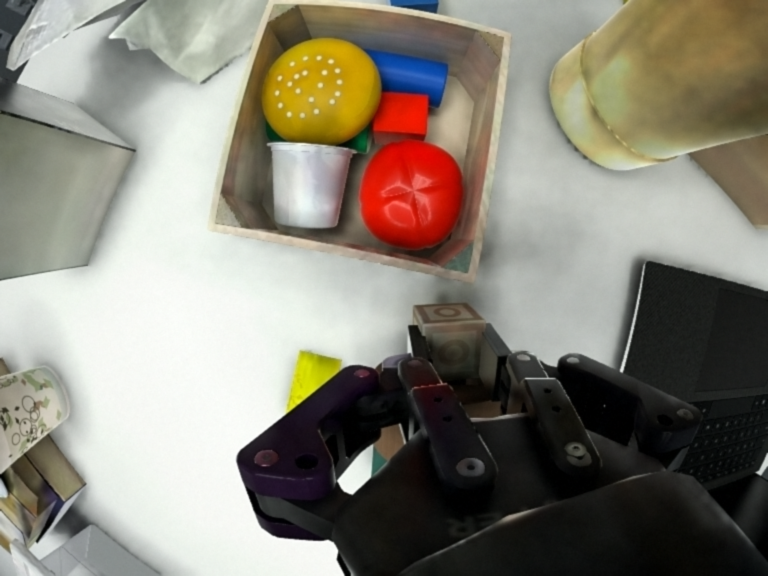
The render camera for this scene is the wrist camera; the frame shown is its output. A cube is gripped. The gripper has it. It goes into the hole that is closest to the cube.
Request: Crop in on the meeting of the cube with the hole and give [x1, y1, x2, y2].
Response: [400, 280, 520, 400]
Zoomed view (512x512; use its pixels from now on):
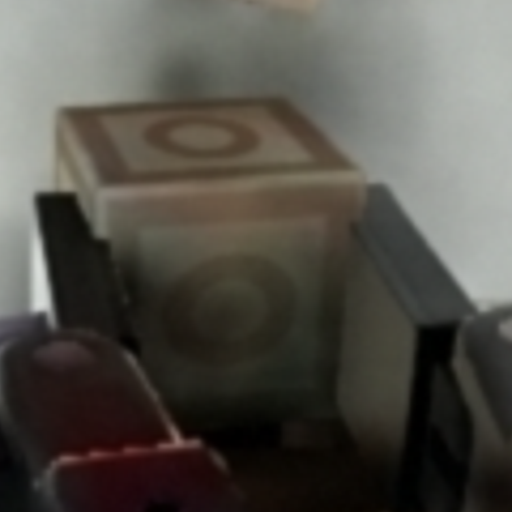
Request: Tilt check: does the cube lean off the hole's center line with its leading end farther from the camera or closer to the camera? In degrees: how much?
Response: 6.8° farther
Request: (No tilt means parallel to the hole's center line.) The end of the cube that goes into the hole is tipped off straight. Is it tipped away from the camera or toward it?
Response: away
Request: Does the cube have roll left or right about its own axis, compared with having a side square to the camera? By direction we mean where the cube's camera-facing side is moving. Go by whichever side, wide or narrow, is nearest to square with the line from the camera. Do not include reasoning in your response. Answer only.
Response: right
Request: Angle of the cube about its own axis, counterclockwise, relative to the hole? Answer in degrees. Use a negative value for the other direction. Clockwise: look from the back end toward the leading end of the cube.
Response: 7.0
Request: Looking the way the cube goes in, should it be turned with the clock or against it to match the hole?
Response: With it
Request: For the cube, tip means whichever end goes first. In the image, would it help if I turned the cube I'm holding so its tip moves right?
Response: No
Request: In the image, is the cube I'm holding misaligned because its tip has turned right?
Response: Yes
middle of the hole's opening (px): (186, 396)
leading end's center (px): (192, 372)
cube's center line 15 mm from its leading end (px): (197, 254)
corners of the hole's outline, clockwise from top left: (54, 350), (288, 354), (336, 447), (63, 444)
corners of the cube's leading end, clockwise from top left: (51, 327), (276, 311), (349, 419), (92, 443)
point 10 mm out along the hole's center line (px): (192, 316)
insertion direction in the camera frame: [-0.03, 0.99, 0.14]
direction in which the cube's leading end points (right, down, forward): [0.02, 0.97, 0.25]
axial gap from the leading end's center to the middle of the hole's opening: 3.2 mm
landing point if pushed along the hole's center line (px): (190, 397)
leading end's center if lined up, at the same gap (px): (188, 371)
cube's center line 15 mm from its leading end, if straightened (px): (201, 249)
